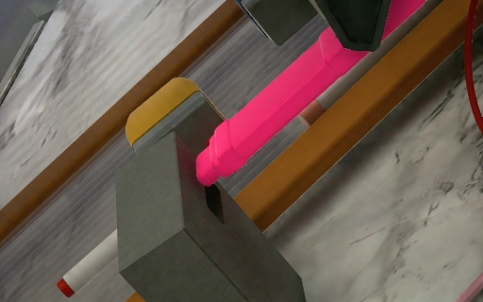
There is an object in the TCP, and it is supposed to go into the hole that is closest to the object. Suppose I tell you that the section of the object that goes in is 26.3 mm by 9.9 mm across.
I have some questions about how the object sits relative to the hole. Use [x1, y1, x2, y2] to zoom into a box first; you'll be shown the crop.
[160, 0, 450, 290]
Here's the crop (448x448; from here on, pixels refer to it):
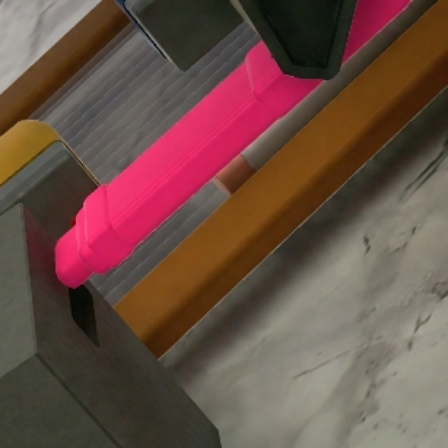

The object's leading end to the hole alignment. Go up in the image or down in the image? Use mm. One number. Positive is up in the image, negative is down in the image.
-9.9

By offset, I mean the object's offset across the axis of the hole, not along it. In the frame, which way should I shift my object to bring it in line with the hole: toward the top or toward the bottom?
bottom

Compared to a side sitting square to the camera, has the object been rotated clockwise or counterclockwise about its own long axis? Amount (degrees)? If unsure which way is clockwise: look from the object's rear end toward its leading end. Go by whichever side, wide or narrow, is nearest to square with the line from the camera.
19 deg counterclockwise

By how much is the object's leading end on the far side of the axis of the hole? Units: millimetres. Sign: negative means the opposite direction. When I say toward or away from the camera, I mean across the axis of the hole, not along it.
-1.2

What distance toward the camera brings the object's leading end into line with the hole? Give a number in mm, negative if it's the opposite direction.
-1.2

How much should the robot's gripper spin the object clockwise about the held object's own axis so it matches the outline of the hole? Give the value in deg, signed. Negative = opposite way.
-4

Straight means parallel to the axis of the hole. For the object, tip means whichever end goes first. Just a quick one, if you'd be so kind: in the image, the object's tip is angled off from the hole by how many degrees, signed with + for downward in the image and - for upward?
+7°

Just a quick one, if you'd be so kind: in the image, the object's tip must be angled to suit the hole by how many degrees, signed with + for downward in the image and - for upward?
-7°

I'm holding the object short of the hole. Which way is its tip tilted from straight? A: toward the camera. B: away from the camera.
B
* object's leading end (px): [61, 269]
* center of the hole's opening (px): [82, 306]
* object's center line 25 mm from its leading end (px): [137, 201]
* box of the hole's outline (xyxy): [65, 263, 99, 350]
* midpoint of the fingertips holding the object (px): [263, 42]
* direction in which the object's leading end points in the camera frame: [-0.72, 0.64, 0.26]
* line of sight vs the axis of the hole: 76 deg
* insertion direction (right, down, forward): [-0.80, 0.55, 0.22]
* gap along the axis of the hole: 1.1 mm
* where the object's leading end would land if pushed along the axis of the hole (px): [57, 272]
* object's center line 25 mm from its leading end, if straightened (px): [146, 211]
